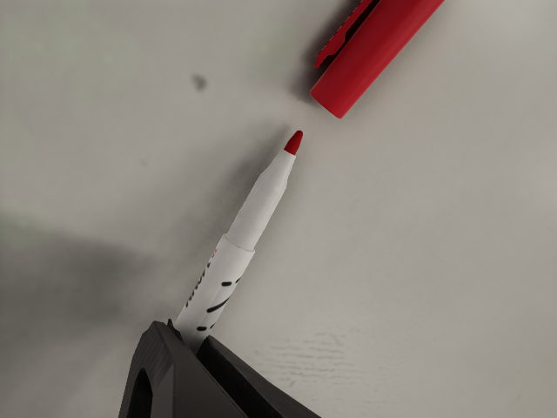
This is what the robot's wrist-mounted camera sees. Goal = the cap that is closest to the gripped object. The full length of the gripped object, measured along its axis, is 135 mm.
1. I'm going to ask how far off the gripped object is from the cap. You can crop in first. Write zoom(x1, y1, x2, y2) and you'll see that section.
zoom(180, 80, 360, 260)
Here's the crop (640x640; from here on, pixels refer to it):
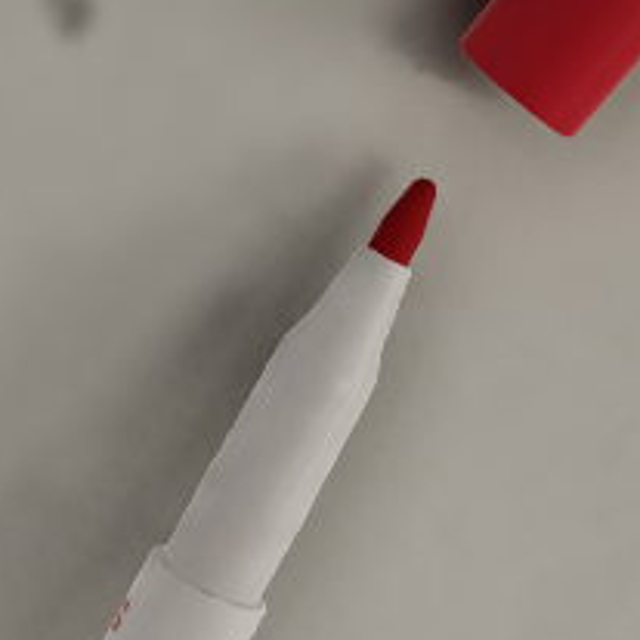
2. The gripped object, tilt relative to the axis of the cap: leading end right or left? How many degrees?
left, 11°
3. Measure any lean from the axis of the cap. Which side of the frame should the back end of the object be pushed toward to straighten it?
Left
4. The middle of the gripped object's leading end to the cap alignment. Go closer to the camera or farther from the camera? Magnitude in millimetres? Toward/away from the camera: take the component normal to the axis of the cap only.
Hard to tell from this view: probably between 4 mm closer and 9 mm farther. I'd look again from closer, or from another side.
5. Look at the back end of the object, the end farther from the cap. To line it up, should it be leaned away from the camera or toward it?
Away
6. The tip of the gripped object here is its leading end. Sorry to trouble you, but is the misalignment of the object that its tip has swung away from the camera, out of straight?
Yes
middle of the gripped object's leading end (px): (429, 179)
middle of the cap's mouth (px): (514, 92)
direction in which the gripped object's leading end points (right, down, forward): [0.48, -0.86, -0.16]
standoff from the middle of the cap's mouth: 9 mm
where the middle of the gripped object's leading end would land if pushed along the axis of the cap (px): (507, 84)
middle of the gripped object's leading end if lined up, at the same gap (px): (435, 187)
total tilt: 13°
